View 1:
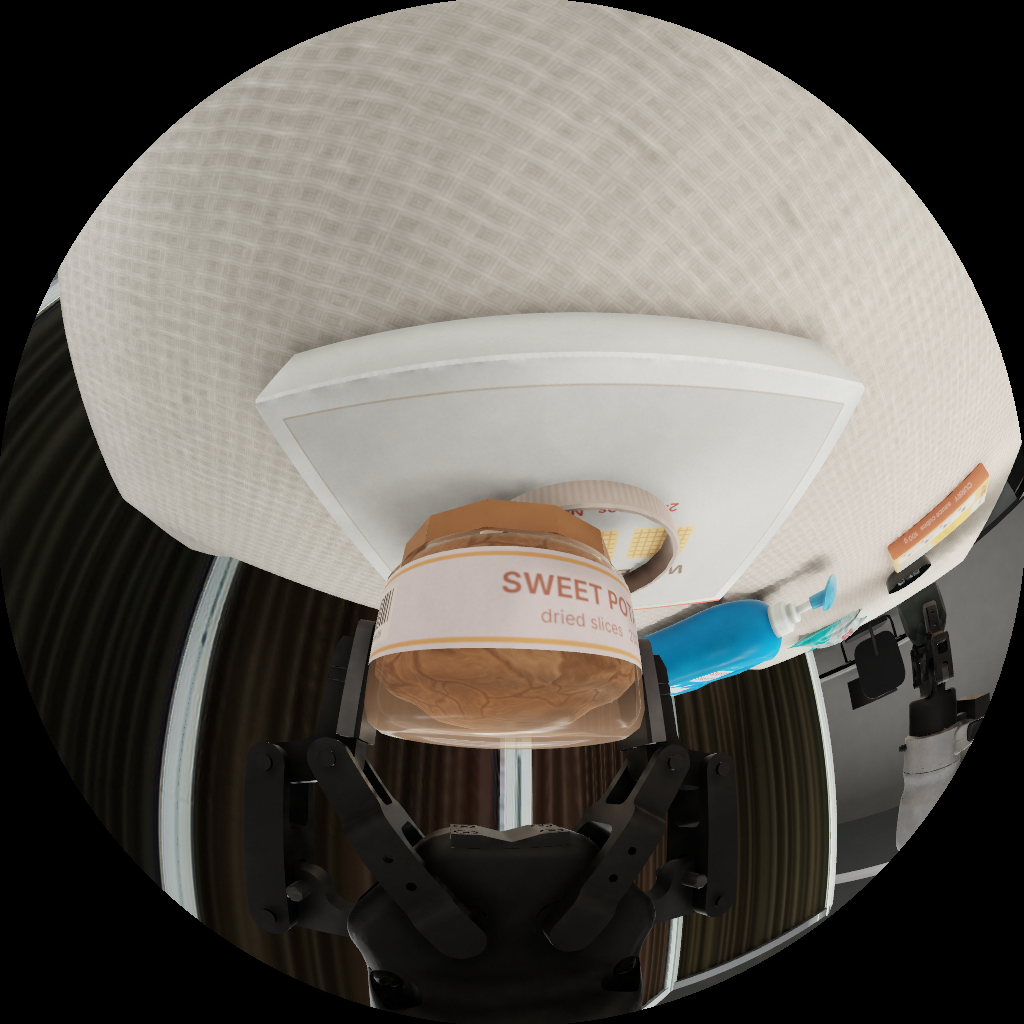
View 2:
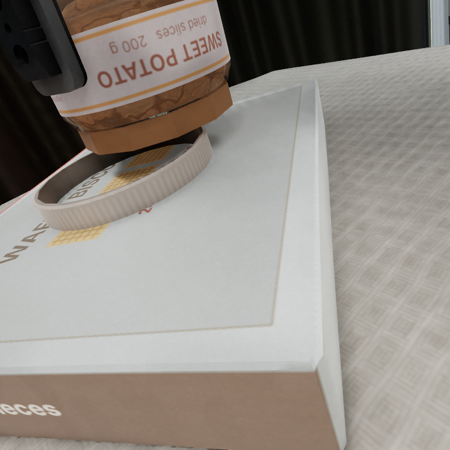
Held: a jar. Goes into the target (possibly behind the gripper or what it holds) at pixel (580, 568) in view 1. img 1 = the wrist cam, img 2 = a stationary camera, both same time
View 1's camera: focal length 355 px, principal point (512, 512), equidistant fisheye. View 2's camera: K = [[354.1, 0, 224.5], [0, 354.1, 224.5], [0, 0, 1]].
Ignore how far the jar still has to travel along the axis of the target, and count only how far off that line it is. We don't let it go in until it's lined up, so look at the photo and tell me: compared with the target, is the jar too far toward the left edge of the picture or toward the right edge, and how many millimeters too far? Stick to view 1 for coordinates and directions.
Toward the left edge, 28.0 mm
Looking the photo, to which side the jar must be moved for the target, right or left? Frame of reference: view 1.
Right
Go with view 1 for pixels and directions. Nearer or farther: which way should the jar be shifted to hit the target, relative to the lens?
Farther
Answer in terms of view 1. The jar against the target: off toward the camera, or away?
toward the camera
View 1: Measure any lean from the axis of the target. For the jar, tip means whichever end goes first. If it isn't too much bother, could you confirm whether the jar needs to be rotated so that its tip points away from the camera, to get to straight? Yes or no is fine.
No
